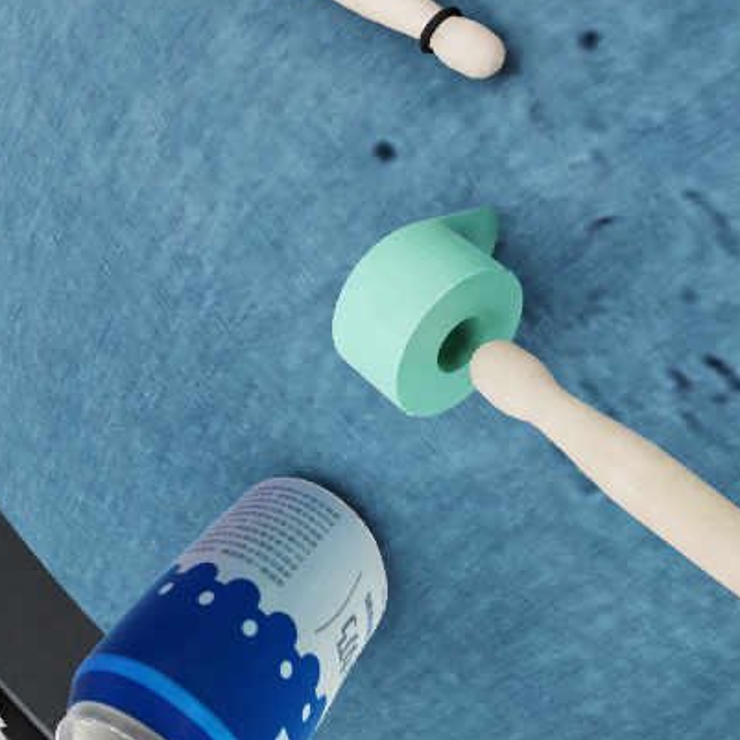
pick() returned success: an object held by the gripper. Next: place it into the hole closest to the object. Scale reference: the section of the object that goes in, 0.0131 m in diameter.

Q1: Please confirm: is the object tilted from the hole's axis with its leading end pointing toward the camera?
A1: Yes
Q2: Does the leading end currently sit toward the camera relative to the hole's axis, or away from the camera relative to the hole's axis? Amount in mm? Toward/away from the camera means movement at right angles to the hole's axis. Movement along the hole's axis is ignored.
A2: Away, 1.5 mm
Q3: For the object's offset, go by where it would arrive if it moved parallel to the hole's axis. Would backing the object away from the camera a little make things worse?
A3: Yes
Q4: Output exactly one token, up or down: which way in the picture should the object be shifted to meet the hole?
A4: down
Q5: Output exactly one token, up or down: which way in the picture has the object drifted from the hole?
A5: up
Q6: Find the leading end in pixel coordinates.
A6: [477, 353]
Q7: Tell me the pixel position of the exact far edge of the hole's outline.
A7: [474, 354]
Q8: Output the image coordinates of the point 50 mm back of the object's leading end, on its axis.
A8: [656, 490]
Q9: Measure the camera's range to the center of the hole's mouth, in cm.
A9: 16.7 cm
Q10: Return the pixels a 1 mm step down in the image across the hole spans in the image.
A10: 4.7
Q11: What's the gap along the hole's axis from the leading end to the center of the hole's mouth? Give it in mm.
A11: 3.7 mm
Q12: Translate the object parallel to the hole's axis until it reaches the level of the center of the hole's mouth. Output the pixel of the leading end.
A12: [466, 344]
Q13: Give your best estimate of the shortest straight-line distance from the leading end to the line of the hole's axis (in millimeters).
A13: 1.7 mm
